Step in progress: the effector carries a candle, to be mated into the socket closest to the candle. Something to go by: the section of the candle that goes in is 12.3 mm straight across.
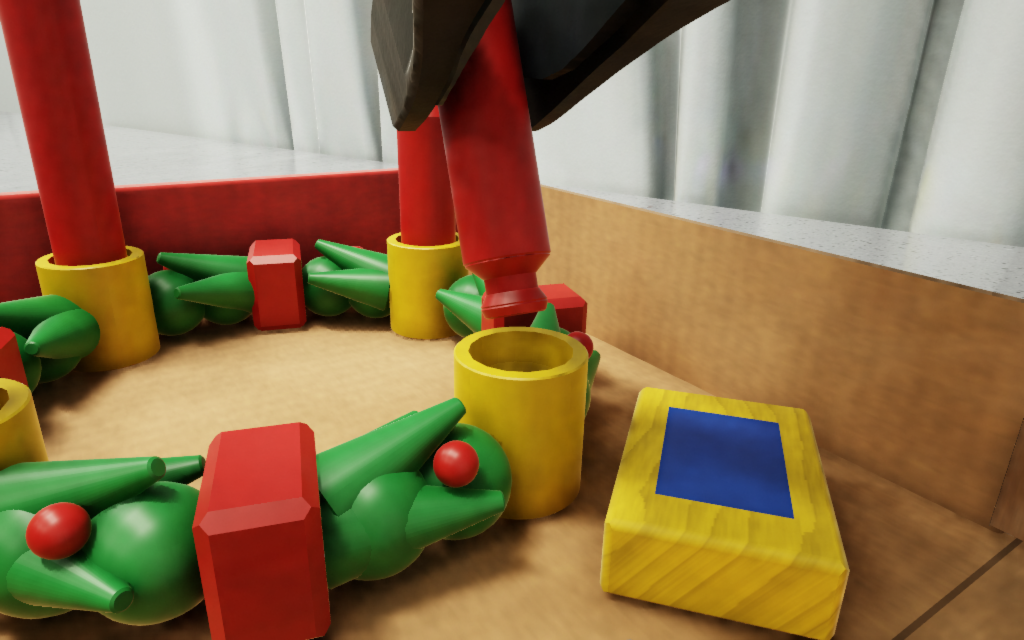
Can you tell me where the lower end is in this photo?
[516, 314]
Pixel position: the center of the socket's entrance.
[521, 349]
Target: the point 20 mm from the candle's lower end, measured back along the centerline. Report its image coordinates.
[498, 205]
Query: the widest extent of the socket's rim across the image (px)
104 px
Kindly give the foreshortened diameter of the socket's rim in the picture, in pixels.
40 px
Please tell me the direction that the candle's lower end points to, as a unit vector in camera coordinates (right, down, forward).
[0.16, 0.99, 0.02]
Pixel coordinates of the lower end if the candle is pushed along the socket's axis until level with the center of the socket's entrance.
[515, 341]
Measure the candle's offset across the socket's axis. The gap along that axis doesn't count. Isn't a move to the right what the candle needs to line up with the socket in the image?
Yes
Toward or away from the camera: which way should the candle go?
Toward the camera
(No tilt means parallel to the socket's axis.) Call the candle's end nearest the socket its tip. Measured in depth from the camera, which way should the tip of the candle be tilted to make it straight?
Away from the camera
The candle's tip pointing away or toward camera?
toward
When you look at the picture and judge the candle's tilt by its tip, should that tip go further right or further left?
The tip should go further left.
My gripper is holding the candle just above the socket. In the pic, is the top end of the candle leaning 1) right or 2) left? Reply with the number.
2
